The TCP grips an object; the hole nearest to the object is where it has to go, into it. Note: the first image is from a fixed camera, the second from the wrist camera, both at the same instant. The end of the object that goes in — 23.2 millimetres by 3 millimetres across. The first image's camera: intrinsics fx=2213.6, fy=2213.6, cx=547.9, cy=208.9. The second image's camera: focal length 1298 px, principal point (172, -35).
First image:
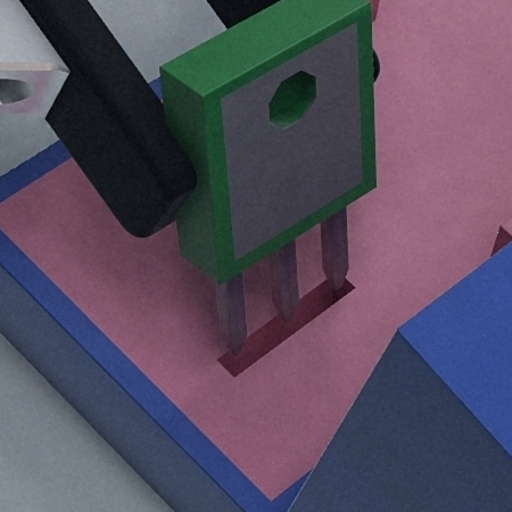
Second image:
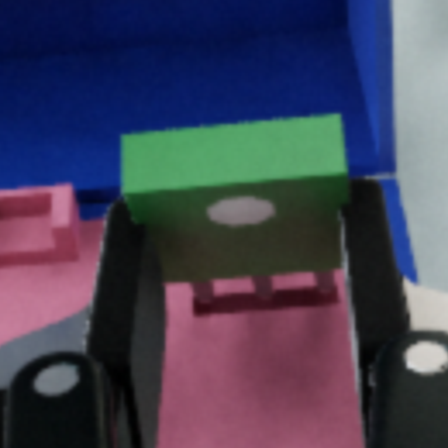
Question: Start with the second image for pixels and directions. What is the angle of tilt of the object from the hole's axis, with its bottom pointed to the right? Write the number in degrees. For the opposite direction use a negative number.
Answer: +3

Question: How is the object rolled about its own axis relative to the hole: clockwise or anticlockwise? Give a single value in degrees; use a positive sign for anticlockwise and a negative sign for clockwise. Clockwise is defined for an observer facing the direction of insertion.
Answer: -2

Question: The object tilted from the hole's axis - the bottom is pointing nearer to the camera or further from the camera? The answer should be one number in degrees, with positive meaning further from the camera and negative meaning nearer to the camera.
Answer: +15

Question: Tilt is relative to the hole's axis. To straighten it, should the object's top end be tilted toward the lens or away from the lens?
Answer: Away from the lens, 15 degrees.

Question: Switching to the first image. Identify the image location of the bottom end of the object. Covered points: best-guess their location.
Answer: (287, 319)

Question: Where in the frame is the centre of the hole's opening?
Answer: (287, 323)

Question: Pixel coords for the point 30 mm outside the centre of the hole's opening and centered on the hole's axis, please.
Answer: (307, 210)

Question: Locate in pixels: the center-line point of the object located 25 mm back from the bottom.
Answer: (278, 195)

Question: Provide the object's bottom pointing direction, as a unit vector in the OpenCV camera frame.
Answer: [-0.03, 0.74, 0.67]

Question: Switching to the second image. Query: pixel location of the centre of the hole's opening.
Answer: (265, 300)

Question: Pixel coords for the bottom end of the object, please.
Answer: (266, 295)

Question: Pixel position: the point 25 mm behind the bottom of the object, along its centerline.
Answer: (252, 237)

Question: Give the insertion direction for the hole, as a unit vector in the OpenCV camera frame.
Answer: [0.10, 0.76, 0.64]

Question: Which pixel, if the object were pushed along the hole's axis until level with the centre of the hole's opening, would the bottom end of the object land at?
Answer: (267, 299)

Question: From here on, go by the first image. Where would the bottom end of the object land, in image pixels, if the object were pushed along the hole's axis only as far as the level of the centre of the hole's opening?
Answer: (286, 324)
